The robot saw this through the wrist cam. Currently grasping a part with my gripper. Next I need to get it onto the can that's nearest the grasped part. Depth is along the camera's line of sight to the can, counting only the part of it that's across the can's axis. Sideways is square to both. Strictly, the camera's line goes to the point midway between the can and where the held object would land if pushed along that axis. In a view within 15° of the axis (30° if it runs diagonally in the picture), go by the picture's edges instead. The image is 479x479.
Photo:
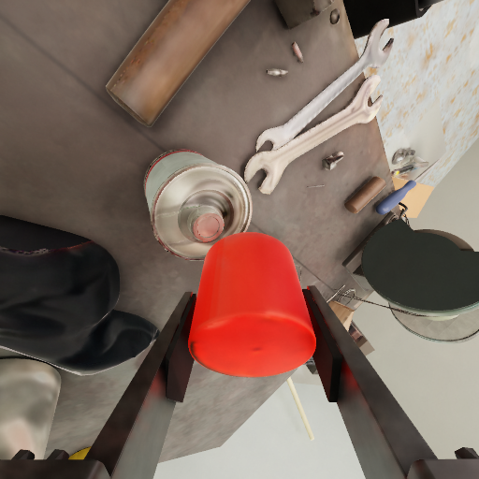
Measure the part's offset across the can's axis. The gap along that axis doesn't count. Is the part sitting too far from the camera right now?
Yes
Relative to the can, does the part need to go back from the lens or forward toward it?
Forward toward the lens, 27.7 mm.
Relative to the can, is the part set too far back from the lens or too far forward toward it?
Too far back from the lens, 27.7 mm.
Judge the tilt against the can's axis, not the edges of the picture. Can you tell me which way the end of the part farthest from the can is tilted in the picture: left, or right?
Left
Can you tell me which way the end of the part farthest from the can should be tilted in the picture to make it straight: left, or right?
Right
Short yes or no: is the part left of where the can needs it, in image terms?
No
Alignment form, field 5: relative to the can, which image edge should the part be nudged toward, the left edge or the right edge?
Left edge
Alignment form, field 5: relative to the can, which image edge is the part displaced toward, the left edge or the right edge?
Right edge
